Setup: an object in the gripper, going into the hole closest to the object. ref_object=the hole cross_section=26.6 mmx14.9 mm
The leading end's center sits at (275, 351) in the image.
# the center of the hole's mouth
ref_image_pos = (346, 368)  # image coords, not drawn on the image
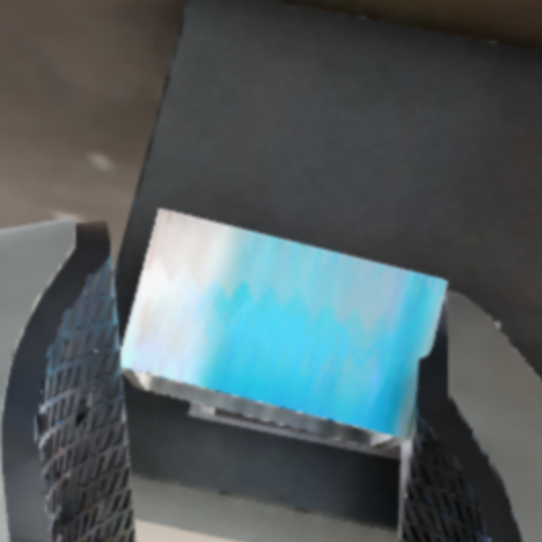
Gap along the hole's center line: 3 mm
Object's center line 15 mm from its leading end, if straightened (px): (276, 301)
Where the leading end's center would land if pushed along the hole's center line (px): (275, 359)
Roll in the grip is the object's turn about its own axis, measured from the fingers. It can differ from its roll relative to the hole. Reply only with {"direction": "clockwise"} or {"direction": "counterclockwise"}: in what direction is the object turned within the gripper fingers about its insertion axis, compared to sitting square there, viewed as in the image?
{"direction": "clockwise"}
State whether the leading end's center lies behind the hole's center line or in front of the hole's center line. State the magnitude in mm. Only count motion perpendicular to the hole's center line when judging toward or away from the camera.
0 mm
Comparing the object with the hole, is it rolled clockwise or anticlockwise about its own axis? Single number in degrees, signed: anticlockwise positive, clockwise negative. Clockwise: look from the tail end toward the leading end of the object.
-2
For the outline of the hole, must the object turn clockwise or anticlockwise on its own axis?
Anticlockwise
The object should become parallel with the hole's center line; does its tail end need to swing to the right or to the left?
Left
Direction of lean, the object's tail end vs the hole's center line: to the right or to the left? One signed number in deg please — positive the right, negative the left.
2
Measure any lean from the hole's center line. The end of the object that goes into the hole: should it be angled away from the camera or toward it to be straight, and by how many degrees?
Toward the camera, 12°
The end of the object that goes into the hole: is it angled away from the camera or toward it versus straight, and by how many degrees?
Away from the camera, 12°
